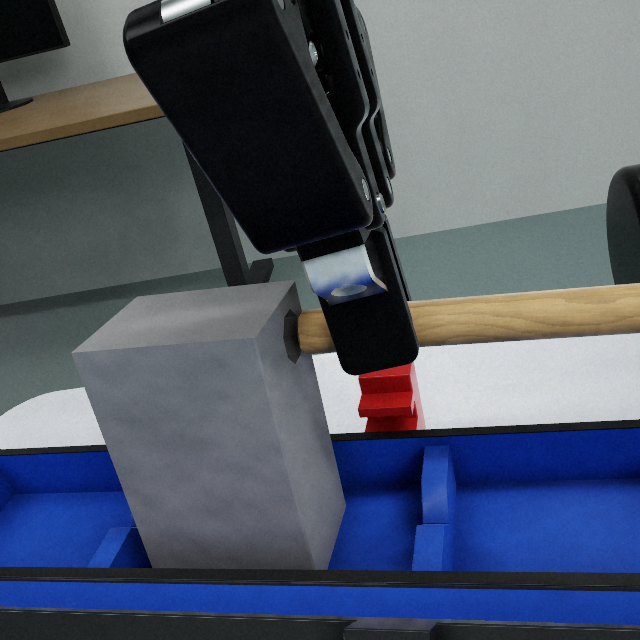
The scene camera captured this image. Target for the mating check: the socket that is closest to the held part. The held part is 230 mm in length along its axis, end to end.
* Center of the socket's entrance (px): [292, 336]
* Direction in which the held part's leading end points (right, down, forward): [-0.97, 0.07, 0.23]
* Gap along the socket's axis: 1.2 mm
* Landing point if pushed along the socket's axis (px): [298, 332]

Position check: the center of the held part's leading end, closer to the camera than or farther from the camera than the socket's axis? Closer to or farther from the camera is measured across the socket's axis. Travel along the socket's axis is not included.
Farther

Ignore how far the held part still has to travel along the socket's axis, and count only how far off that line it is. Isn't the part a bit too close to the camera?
No

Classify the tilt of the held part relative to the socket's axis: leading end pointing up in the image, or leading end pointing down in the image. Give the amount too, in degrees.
Up, 1 degree

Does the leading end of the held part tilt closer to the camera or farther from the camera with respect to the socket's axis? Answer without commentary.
Closer

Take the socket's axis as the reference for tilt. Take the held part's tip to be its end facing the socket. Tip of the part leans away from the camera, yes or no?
No
